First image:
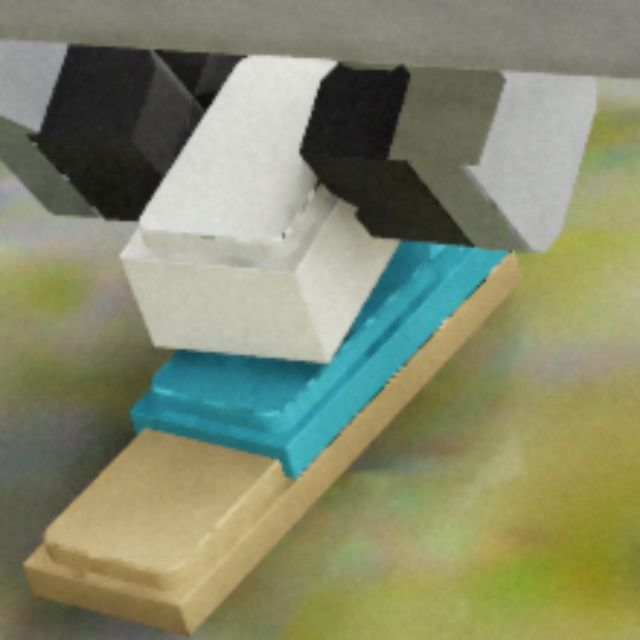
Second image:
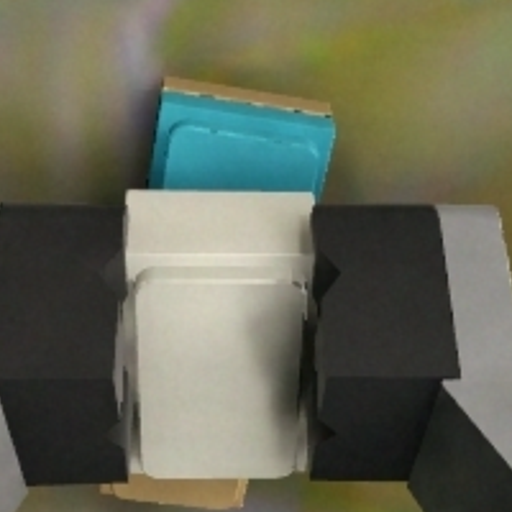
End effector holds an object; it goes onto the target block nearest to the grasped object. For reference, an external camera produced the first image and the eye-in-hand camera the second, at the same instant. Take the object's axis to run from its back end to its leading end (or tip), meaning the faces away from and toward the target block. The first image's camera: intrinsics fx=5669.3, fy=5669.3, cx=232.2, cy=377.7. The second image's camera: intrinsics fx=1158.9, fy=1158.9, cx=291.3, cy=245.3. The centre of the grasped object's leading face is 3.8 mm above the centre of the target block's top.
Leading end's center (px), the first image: (301, 254)
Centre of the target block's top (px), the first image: (313, 293)
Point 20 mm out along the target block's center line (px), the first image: (255, 87)
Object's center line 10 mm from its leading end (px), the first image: (267, 159)
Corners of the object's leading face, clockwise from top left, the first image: (275, 150), (447, 163), (329, 364), (153, 347)
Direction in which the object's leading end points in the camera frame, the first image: [0.28, 0.73, 0.62]
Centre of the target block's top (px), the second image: (219, 280)
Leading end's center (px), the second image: (219, 302)
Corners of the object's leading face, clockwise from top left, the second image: (126, 189), (313, 191), (299, 400), (135, 401)
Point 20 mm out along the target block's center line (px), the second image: (221, 410)
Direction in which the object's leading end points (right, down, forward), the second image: [-0.05, -0.56, 0.82]
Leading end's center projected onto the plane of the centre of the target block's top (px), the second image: (218, 280)
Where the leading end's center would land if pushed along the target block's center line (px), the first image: (312, 293)
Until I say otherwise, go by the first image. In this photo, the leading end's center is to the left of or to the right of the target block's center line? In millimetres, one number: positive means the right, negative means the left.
-0.1
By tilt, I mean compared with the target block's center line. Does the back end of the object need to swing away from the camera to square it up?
Yes
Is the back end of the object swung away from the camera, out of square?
No
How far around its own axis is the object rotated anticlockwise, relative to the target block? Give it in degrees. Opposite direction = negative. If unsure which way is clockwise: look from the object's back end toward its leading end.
9
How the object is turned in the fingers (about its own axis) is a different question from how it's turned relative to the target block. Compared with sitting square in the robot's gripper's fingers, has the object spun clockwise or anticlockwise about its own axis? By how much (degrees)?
0°
